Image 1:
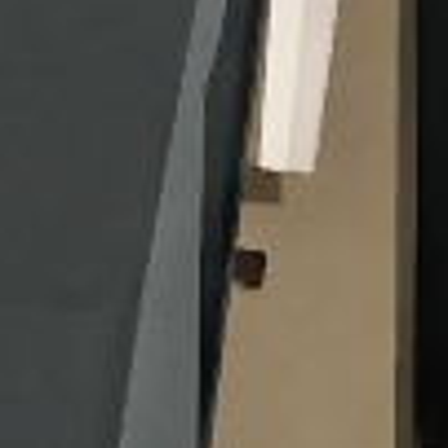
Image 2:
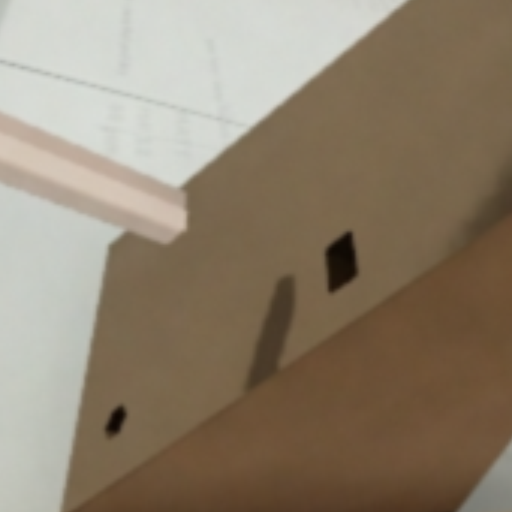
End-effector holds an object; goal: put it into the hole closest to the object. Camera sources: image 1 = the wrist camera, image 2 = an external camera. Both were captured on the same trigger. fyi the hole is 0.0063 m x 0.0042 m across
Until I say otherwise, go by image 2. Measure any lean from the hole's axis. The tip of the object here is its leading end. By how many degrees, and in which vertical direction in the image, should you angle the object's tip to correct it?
3° down

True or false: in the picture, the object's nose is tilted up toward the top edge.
True

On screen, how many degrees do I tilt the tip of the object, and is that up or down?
3°, down

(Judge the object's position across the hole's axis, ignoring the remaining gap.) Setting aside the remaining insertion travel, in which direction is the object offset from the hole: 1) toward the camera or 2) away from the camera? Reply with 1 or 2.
2

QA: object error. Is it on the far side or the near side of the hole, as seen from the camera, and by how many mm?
Far side, 8.1 mm

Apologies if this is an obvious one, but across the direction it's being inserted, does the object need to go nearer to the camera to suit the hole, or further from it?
nearer

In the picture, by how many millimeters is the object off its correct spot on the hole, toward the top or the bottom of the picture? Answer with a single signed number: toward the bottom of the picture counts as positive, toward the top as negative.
+3.2 mm
